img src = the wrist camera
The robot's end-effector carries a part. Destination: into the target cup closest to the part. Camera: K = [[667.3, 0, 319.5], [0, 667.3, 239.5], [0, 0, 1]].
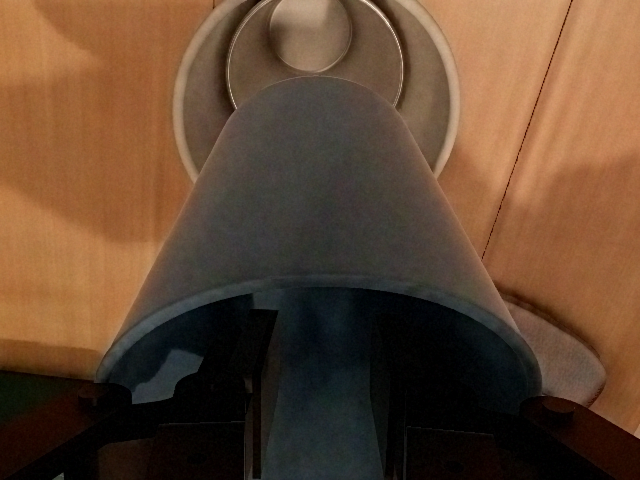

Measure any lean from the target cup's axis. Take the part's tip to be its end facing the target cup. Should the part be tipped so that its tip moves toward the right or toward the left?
Its tip should move toward the left.
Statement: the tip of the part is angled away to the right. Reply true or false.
true
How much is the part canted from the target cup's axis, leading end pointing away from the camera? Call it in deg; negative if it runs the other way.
-14
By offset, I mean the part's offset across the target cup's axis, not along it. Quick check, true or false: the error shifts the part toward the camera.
True
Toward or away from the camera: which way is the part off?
Toward the camera
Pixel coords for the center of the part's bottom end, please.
(315, 153)
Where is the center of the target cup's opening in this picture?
(317, 123)
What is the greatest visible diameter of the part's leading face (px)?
187
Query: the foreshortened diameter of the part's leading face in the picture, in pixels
148
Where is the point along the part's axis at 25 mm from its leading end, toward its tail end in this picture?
(315, 218)
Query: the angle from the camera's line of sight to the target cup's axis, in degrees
23
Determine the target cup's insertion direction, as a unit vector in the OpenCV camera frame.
[-0.03, -0.54, 0.84]
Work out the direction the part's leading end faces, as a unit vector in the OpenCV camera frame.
[-0.01, -0.72, 0.69]
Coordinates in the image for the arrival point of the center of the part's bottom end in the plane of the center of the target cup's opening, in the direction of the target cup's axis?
(312, 109)
